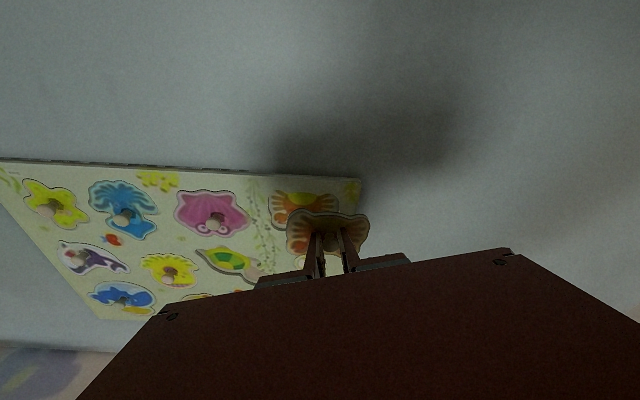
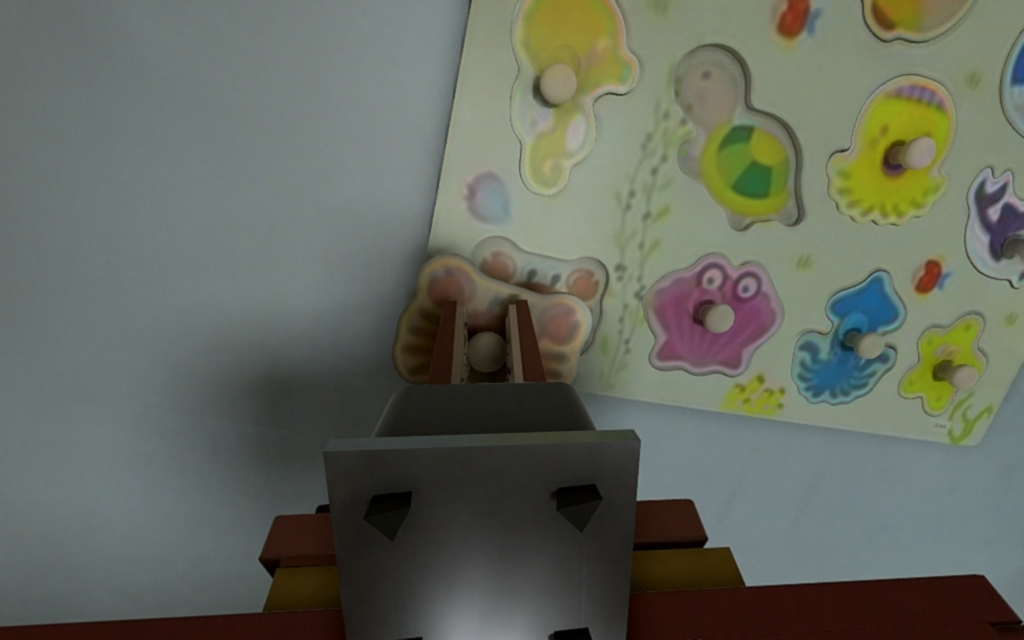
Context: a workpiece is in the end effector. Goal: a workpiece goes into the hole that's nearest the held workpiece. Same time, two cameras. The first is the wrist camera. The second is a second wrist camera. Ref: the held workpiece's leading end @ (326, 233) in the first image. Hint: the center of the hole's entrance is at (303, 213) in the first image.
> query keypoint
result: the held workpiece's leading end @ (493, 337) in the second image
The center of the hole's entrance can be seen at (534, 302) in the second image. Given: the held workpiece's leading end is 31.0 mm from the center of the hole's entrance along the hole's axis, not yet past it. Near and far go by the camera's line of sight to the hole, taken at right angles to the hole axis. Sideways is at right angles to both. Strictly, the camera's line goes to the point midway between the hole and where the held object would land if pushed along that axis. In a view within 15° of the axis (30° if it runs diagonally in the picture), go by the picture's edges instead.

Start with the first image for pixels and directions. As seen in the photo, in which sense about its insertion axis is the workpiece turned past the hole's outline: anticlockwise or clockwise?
clockwise
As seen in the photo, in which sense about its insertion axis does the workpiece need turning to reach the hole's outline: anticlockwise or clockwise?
anticlockwise
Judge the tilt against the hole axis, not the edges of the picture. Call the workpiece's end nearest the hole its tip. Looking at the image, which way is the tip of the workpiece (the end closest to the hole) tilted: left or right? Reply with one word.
left
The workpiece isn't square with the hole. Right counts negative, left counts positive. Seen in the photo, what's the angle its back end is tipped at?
-5°
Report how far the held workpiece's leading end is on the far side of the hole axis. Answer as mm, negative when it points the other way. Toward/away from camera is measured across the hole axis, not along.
-7.9
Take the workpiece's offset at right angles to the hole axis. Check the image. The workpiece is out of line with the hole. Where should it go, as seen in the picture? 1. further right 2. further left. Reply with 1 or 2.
2
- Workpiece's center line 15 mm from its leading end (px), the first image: (328, 249)
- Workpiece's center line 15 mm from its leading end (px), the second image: (494, 352)
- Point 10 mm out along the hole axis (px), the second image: (539, 308)
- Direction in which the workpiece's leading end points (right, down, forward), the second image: [-0.06, -0.24, 0.97]
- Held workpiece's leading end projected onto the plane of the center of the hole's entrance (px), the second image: (484, 313)
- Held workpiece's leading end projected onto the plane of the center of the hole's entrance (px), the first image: (326, 207)
